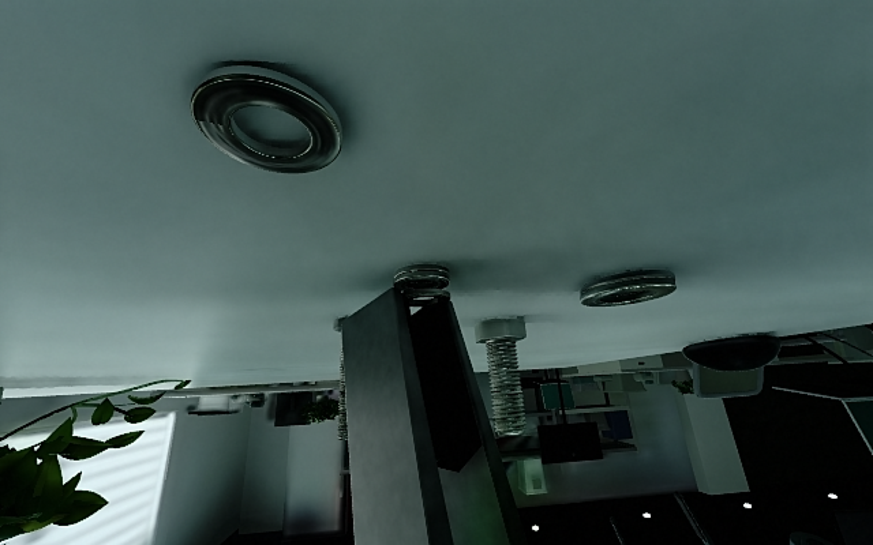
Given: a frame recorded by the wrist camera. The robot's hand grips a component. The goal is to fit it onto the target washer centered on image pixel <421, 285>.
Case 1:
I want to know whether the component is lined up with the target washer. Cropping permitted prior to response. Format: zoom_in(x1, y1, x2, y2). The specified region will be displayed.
zoom_in(370, 210, 510, 350)
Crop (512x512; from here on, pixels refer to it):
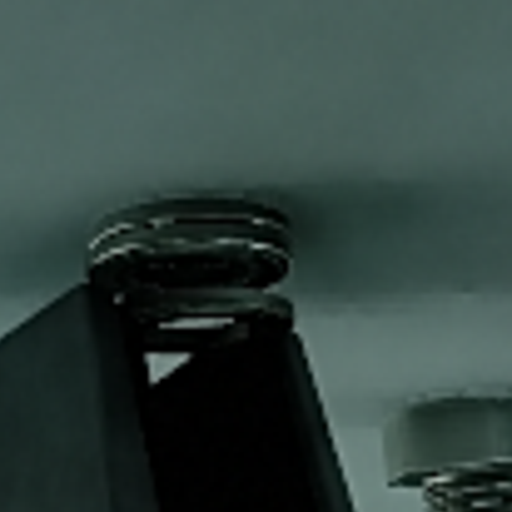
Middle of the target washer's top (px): [189, 276]
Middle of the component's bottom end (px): [196, 313]
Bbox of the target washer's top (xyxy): [87, 244, 292, 303]
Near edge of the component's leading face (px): [195, 285]
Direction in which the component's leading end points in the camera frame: [-0.06, -0.94, 0.32]
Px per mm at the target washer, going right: 10.5
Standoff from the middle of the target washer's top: 2.1 mm
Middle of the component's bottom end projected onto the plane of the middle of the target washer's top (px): [195, 293]
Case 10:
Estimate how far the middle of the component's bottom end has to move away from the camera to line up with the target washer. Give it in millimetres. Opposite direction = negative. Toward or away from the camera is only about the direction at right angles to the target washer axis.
-6.3
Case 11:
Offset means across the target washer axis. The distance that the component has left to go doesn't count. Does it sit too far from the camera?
Yes.
